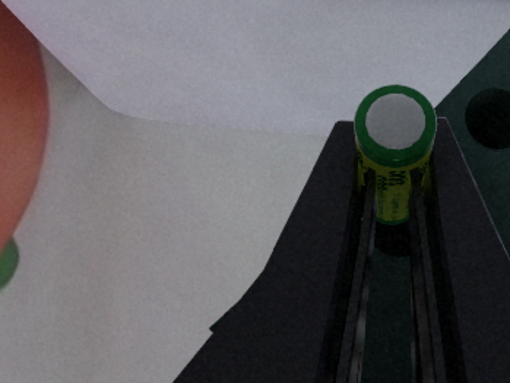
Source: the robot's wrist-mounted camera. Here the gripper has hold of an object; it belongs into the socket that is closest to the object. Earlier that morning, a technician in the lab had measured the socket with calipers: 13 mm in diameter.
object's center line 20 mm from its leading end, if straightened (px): (401, 174)
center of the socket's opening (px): (400, 222)

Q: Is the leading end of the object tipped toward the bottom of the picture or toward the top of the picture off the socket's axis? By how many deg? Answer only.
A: down, 1.4°

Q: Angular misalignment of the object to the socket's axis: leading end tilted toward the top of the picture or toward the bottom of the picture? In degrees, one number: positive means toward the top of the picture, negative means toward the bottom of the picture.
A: -1.4

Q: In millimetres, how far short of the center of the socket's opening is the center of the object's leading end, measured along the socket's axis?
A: Hard to tell when looking along the axis: about 0 to 9 mm. A side view would settle it.
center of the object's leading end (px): (391, 199)
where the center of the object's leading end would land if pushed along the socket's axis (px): (391, 199)

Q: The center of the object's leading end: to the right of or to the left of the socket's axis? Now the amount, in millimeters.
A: left, 1.6 mm

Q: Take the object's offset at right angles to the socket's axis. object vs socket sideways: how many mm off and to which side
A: 1.6 mm, left

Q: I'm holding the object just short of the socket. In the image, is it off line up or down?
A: up
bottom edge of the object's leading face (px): (391, 226)
